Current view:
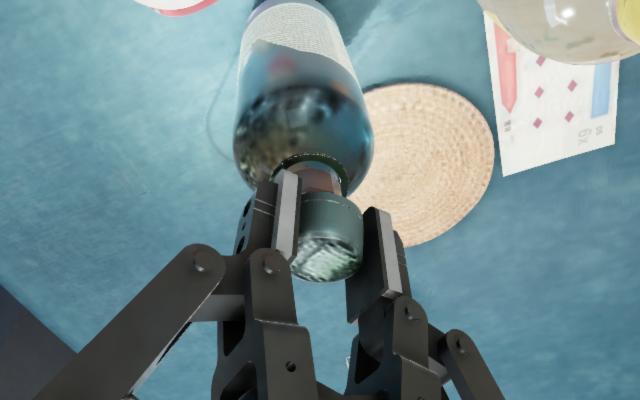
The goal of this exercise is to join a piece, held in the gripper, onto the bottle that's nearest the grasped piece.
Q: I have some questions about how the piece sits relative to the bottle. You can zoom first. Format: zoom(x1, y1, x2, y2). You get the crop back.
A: zoom(260, 120, 420, 280)
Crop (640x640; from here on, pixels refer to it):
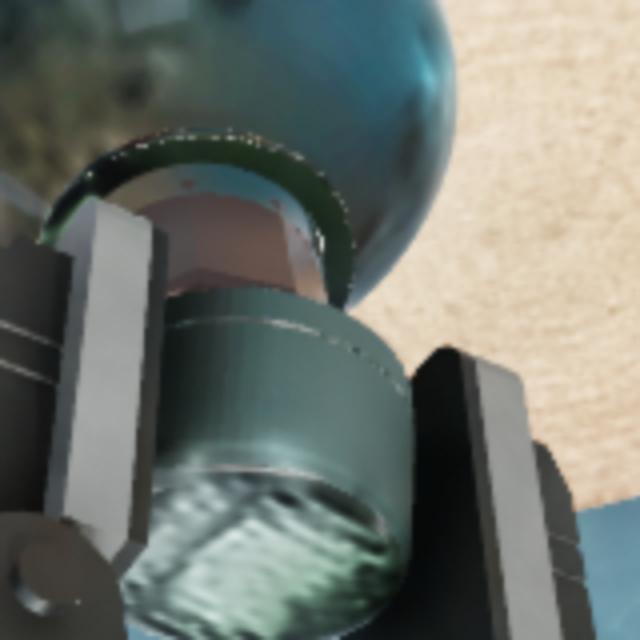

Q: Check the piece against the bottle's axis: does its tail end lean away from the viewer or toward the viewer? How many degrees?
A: Away, 12°

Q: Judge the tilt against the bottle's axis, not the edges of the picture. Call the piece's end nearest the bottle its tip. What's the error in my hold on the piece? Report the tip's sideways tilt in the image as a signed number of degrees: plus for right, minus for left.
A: 10°

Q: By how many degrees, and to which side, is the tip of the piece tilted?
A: 10° to the right

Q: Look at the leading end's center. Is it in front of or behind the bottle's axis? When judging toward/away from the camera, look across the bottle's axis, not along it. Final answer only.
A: In front
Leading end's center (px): (247, 394)
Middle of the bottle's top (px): (209, 375)
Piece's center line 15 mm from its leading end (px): (236, 533)
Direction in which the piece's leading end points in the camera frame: [0.06, -0.75, 0.66]
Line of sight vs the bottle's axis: 37°
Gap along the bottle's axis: 7.6 mm
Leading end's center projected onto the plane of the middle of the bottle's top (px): (240, 343)
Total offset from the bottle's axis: 4.5 mm
